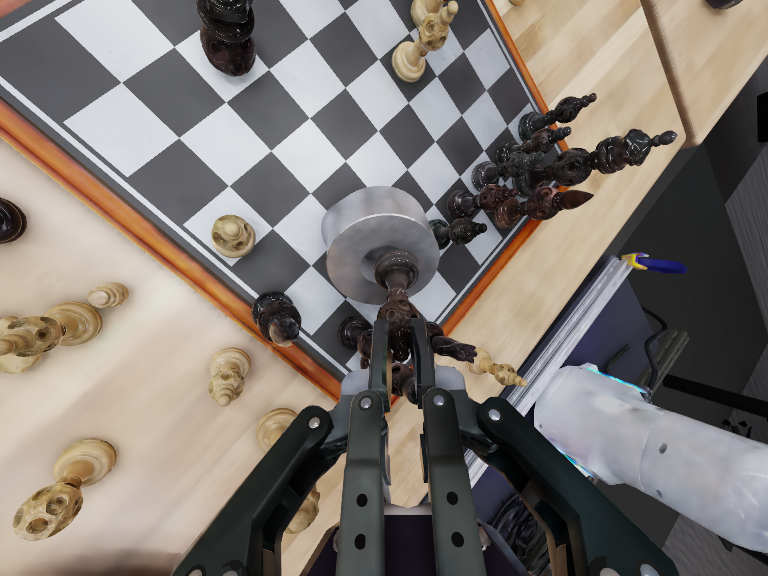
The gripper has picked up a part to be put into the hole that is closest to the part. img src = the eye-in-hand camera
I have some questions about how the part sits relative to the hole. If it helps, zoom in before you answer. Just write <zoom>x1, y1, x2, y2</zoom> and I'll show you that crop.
<zoom>270, 200, 480, 410</zoom>
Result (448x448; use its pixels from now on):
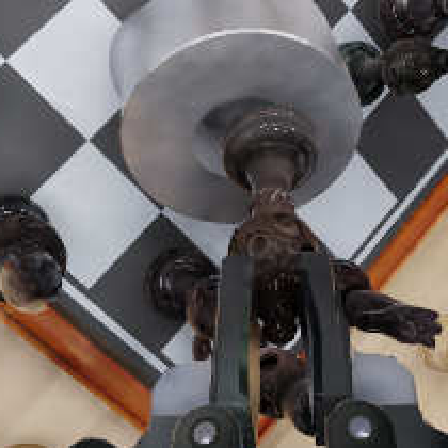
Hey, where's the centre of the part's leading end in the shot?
x=269, y=141
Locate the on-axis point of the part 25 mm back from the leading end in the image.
x=273, y=200
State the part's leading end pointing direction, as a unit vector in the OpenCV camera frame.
[-0.01, -0.68, 0.73]
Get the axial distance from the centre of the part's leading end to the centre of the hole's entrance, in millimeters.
5.3 mm
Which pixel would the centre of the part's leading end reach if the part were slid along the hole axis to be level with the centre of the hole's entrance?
x=267, y=131
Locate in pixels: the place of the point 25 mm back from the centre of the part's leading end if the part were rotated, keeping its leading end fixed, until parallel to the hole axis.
x=282, y=199
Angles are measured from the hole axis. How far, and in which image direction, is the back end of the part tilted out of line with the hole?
6.0° to the left
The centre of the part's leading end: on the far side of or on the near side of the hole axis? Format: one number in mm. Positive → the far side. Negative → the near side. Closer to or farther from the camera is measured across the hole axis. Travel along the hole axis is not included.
-1.2
